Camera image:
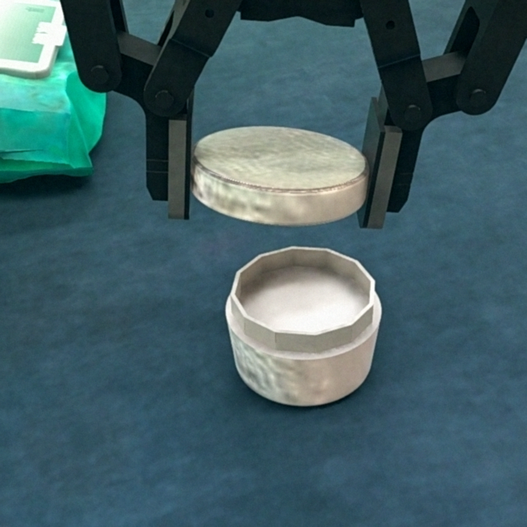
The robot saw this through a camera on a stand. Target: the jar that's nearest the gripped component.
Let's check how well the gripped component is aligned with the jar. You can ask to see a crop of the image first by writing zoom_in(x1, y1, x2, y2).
zoom_in(140, 50, 460, 370)
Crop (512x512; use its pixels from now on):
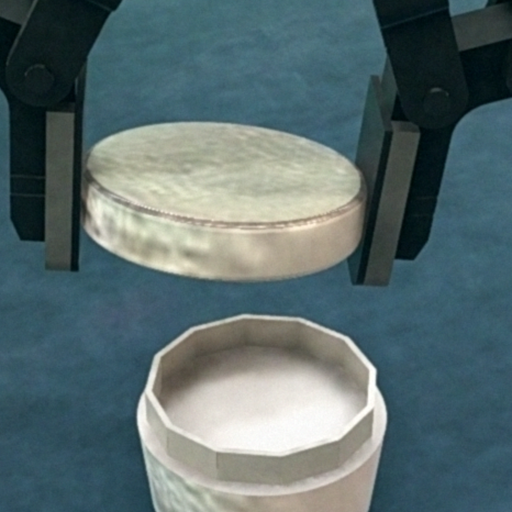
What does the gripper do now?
Tilt the gripped component's tail end 5° to the left and 8° nearer to the camera, pivoting on its bottom. Shift the gripped component 8.3 mm to the right and 0.9 mm nearer to the camera. Then guide it straight on.
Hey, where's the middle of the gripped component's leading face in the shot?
[220, 223]
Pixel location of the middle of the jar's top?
[261, 380]
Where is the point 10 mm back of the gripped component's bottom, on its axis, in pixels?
[224, 176]
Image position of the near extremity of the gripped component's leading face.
[220, 283]
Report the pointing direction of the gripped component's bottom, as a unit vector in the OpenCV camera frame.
[-0.07, 0.88, 0.47]
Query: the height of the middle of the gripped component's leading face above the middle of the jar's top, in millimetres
39.0
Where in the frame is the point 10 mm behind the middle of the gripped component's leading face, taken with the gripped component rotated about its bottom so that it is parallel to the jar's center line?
[219, 179]
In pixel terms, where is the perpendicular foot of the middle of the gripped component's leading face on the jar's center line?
[261, 225]
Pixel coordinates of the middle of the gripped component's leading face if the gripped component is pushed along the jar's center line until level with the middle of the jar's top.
[222, 378]
